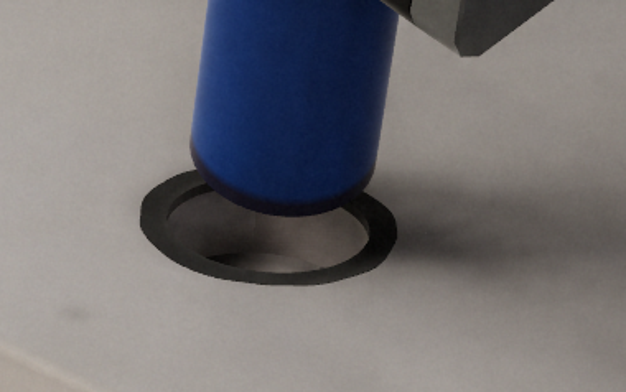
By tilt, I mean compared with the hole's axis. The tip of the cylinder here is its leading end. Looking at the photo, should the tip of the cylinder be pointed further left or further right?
It should be pointed further right.
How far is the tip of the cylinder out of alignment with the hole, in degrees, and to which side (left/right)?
2 degrees, left
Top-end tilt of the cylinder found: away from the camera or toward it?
The top end is tilted 17° toward the camera.
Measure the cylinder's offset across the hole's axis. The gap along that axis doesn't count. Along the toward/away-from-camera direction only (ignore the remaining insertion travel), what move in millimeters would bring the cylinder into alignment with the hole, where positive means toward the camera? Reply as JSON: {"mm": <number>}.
{"mm": 2.2}
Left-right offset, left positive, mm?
-0.7 mm
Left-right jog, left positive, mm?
0.7 mm
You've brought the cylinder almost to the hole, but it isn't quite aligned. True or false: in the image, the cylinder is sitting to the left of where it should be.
False
